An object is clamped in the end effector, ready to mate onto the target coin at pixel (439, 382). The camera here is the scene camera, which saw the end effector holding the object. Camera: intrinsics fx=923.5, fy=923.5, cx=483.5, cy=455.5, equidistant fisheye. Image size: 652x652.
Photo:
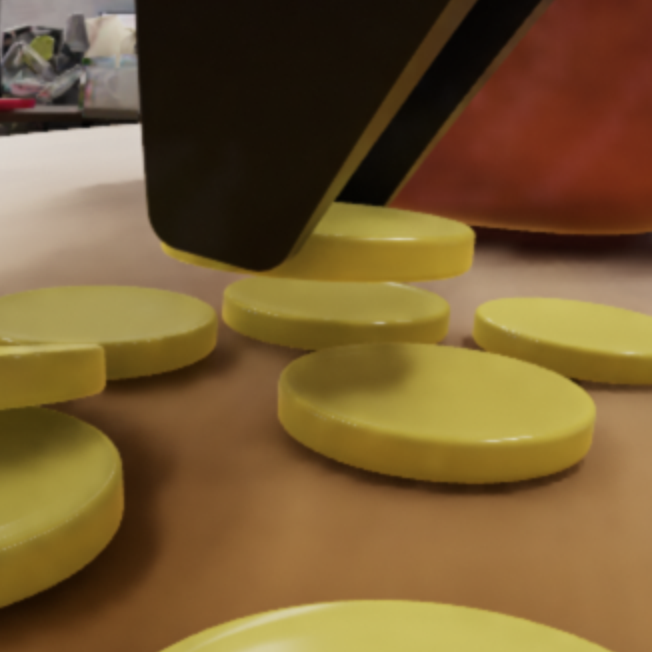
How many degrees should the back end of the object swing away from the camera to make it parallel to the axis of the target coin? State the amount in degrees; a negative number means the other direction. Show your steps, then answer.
Lower end at (316, 254)
10 mm back along its center line: (325, 145)
If it were straight, that would be at (325, 145)
The difference has a component of 0.1 px further from the camera
At about 0.97 px/mm, that's 0.1 / 0.97 = 0.1 mm
Its back end leans asin(0.1 / 10) = 1° that way, so its lower end points nearer to the camera
Answer: -1
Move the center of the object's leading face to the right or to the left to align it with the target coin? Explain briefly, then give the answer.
Lower end at (316, 254), target coin at (439, 382)
Gap along the axis ≈ 9.7 mm
Pushed straight on, it lands at (309, 356)
Its miss has a component of 132.0 px to the left
Scale that way ≈ 10.92 px/mm
Offset = 132.0 / 10.92 = 12.1 mm
Answer: Right
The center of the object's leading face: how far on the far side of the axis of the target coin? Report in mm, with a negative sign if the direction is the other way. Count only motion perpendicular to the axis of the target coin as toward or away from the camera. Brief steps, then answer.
Lower end at (316, 254), target coin at (439, 382)
Gap along the axis ≈ 9.7 mm
Pushed straight on, it lands at (309, 356)
Its miss has a component of 15.7 px further from the camera
Scale that way ≈ 3.06 px/mm
Offset = 15.7 / 3.06 = 5.1 mm
Answer: 5.1
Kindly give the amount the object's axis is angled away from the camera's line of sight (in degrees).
81°
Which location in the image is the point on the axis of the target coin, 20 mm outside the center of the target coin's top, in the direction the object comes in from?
(464, 158)
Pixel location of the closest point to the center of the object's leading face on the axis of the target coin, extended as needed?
(451, 276)
